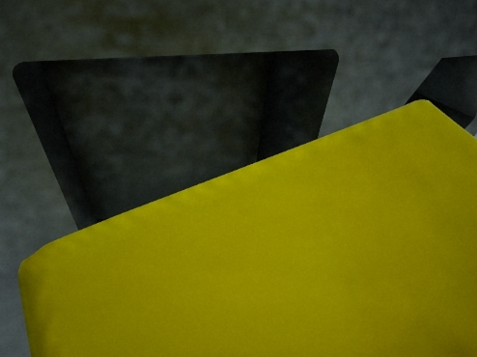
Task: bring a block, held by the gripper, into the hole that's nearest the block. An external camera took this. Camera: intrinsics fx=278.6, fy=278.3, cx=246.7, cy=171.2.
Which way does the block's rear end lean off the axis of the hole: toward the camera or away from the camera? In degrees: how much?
away, 18 degrees

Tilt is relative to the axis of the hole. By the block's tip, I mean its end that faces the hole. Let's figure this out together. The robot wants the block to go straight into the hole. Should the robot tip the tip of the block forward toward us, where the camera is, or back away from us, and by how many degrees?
Back away from us, 18 degrees.

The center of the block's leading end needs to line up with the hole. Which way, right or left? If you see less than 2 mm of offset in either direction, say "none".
none

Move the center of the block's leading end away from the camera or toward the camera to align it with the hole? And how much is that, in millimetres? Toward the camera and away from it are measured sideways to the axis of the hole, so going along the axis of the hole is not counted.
toward, 0.3 mm

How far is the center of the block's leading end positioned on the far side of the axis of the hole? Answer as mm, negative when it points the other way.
0.3

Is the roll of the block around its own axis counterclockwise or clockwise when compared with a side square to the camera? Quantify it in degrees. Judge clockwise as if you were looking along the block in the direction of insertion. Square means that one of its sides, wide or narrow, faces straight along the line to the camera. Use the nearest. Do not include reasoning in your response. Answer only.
clockwise, 24 degrees

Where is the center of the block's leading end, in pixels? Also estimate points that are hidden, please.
(248, 237)

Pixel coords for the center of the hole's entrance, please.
(214, 183)

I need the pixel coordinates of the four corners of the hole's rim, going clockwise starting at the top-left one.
(6, 62), (343, 47), (292, 228), (106, 296)

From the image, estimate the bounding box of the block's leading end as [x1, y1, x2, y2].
[3, 91, 424, 345]

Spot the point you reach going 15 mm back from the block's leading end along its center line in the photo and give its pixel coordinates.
(303, 321)

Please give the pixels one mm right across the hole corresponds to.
4.9

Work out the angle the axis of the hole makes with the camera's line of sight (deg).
45 degrees

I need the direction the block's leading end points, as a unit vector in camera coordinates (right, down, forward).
[-0.54, -0.73, 0.42]

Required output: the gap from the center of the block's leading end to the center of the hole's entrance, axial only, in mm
15.1 mm

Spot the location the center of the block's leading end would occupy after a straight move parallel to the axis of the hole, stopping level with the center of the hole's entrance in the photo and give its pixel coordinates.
(215, 183)
